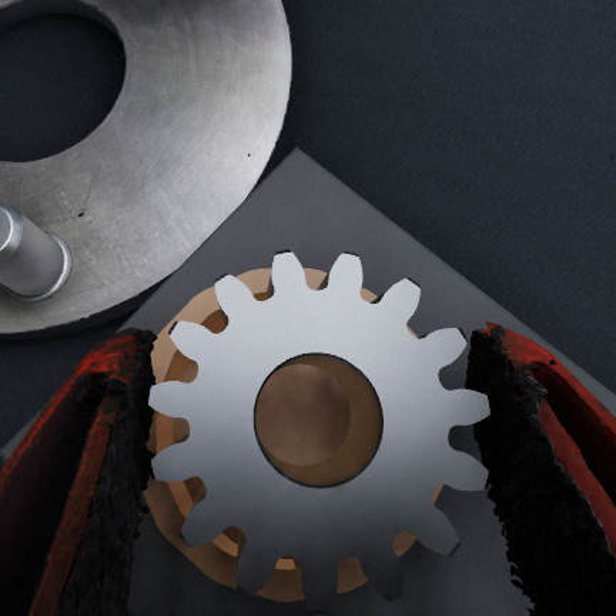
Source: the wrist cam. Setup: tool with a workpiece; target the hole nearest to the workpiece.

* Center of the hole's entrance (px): (284, 420)
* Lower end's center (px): (301, 413)
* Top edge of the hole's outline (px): (280, 290)
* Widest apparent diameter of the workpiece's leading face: 283 px
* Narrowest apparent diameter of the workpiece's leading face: 268 px
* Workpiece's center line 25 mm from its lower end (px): (318, 418)
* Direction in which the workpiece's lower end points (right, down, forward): [0.02, 0.27, 0.96]
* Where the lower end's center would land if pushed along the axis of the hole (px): (304, 421)
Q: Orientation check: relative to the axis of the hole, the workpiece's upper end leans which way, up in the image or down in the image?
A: Down
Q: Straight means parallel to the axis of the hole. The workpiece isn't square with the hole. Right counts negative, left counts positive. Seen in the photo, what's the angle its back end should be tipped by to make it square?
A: 6°
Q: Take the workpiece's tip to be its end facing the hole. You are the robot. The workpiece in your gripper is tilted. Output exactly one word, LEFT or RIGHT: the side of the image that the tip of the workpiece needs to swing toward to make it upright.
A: RIGHT
